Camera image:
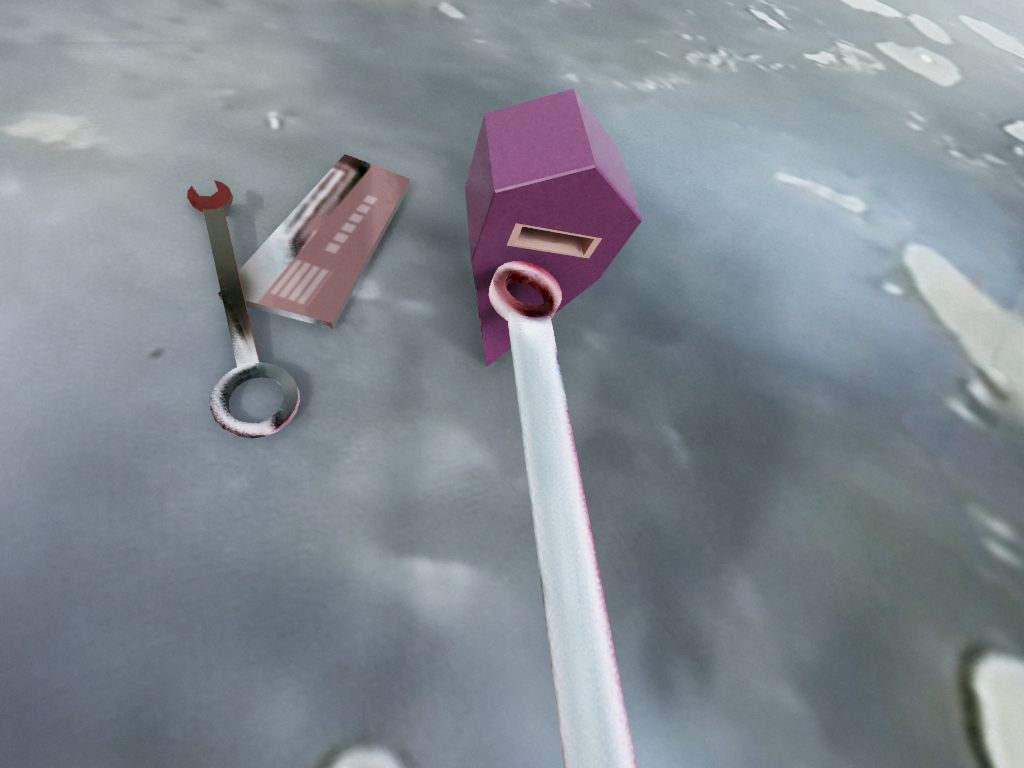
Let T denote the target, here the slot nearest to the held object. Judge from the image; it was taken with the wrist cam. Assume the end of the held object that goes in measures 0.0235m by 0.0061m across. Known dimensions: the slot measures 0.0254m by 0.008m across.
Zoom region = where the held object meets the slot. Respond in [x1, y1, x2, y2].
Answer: [370, 200, 720, 550]
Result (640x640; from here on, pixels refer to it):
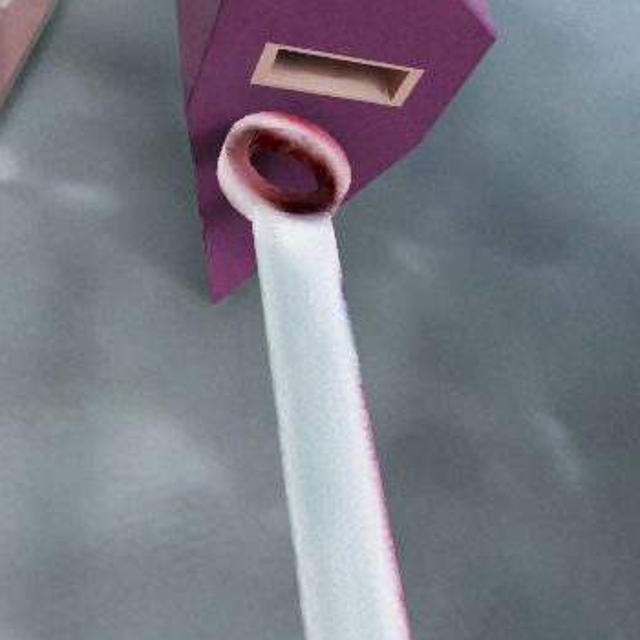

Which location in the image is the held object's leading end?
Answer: (276, 124)

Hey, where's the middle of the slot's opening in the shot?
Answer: (337, 76)

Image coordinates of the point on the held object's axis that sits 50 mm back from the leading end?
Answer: (314, 355)

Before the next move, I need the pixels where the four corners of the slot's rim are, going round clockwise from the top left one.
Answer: (279, 48), (410, 71), (390, 102), (264, 82)

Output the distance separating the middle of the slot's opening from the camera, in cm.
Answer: 15.0 cm

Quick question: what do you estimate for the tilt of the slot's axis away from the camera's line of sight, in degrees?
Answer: 47°

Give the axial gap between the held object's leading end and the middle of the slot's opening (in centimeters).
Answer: 0.26 cm

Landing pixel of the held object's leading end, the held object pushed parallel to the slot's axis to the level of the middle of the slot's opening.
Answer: (274, 113)

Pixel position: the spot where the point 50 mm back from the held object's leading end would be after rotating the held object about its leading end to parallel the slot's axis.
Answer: (313, 366)

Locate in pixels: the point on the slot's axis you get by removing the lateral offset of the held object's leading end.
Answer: (340, 87)

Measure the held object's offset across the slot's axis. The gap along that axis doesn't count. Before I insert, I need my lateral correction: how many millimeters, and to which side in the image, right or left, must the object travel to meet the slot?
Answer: 12.6 mm, right

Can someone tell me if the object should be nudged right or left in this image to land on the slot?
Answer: It should be nudged right.

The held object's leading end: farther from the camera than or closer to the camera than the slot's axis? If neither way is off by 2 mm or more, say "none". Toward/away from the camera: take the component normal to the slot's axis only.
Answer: farther

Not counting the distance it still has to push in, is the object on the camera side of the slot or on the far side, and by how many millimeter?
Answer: On the far side, 6.1 mm.

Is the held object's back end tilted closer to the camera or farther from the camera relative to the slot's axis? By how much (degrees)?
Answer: closer, 5°
